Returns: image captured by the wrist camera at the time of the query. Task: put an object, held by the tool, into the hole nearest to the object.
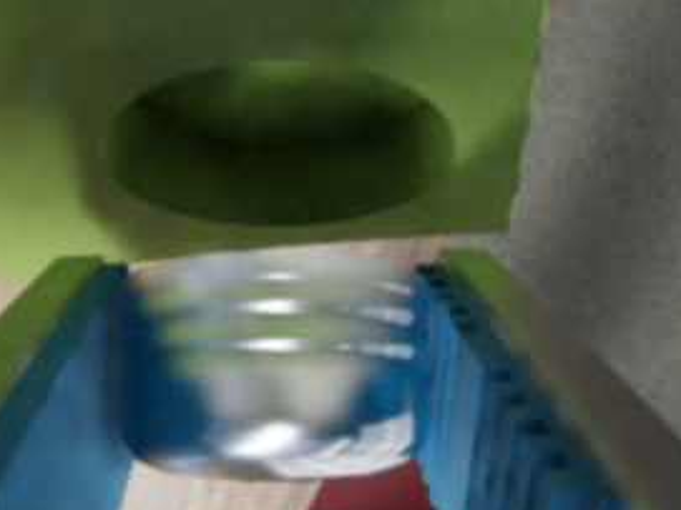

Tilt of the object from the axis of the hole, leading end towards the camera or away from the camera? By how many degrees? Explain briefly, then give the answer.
If it were straight, the object would be seen about 73° from end-on
It's seen about 79° from end-on
Its back end leans 79 - 73 = 6° away from the camera, so its leading end points towards the camera
Final answer: 6° towards
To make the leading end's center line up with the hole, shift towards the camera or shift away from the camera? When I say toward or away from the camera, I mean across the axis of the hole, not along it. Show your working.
Leading end at (274, 287), hole at (278, 161)
Gap along the axis ≈ 12.7 mm
Pushed straight in, it lands at (273, 183)
Its miss has a component of 22.2 px away from the camera
Scale that way ≈ 3.93 px/mm
Offset = 22.2 / 3.93 = 5.6 mm
Final answer: Towards
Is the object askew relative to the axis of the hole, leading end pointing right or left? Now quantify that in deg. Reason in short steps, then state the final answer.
Leading end at (274, 287)
20 mm back along its center line: (274, 469)
If it were straight, that would be at (276, 469)
The difference has a component of 1.7 px left
At about 9.31 px/mm, that's 1.7 / 9.31 = 0.2 mm
Its back end leans asin(0.2 / 20) = 1° that way, so its leading end points right
Final answer: 1° right
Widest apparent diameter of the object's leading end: 306 px
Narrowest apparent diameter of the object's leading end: 61 px
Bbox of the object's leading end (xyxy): [121, 250, 427, 311]
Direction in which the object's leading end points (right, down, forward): [0.00, -1.00, 0.01]
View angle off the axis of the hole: 62°
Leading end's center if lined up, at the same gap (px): (280, 270)
